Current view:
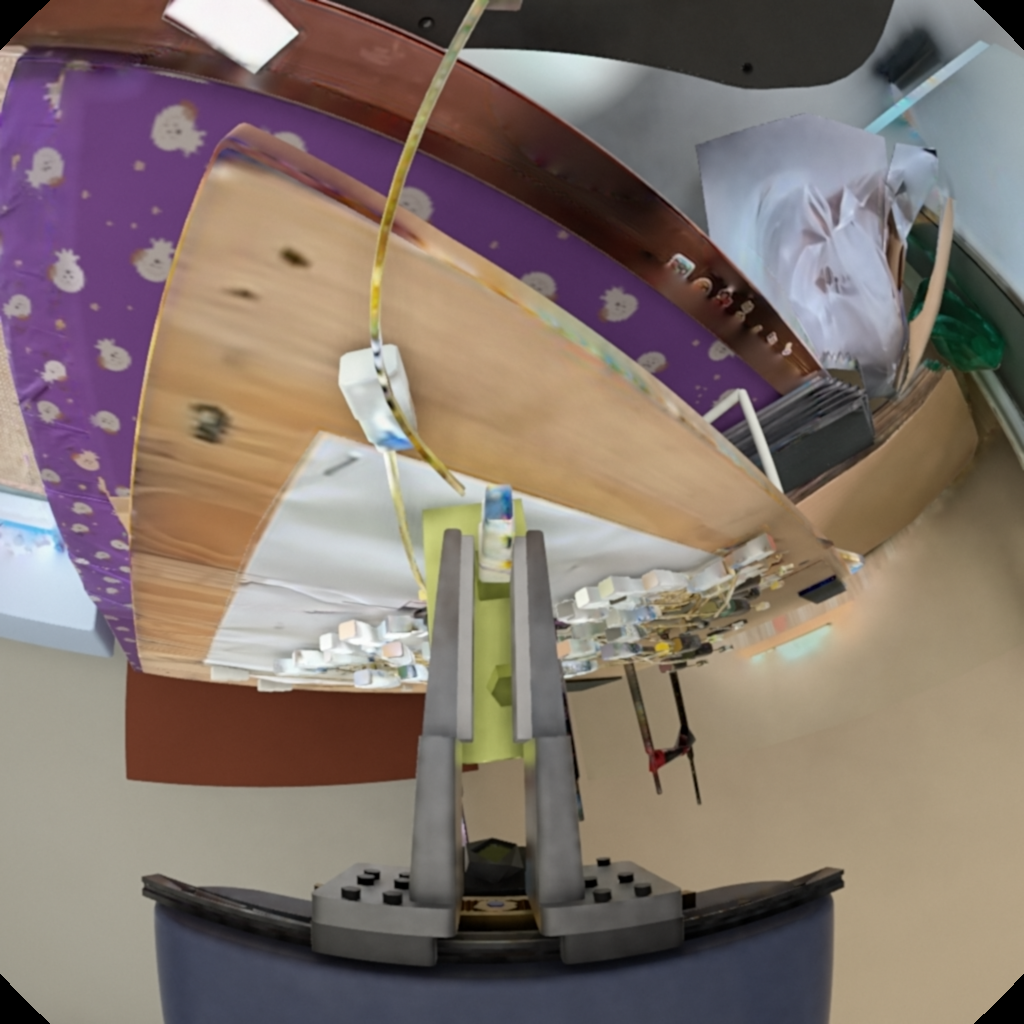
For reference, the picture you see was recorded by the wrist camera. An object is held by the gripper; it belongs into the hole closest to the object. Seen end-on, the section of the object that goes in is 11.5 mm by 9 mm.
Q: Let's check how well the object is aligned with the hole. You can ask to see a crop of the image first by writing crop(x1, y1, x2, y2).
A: crop(380, 470, 560, 650)
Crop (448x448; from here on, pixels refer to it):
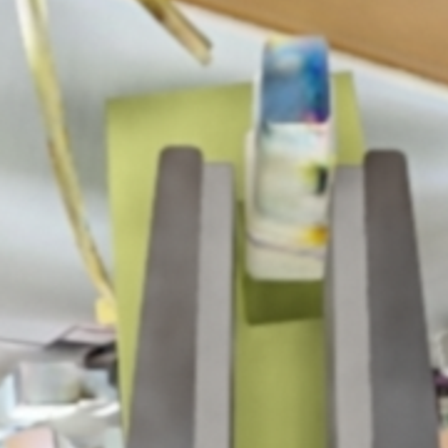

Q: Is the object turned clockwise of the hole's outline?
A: Yes.

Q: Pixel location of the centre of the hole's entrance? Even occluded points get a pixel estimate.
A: x=289, y=257

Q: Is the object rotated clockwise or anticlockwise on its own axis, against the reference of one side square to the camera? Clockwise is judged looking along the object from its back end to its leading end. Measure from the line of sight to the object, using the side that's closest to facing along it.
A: Anticlockwise

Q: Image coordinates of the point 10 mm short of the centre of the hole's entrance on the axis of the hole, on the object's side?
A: x=285, y=223

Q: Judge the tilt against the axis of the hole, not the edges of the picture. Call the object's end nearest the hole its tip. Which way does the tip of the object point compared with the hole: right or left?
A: Left

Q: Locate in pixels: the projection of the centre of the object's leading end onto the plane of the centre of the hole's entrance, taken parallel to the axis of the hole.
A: x=288, y=257

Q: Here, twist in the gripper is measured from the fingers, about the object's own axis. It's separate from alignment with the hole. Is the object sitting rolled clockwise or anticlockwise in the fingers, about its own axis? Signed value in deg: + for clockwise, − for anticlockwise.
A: -1

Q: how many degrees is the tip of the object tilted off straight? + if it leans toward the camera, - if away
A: +4°

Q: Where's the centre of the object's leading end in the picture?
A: x=285, y=234

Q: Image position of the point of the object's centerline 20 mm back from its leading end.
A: x=292, y=140

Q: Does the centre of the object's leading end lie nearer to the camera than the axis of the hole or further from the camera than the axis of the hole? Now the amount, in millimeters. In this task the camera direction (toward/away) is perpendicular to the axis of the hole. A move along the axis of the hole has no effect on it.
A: 0.0 mm

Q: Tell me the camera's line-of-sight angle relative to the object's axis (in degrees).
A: 27°
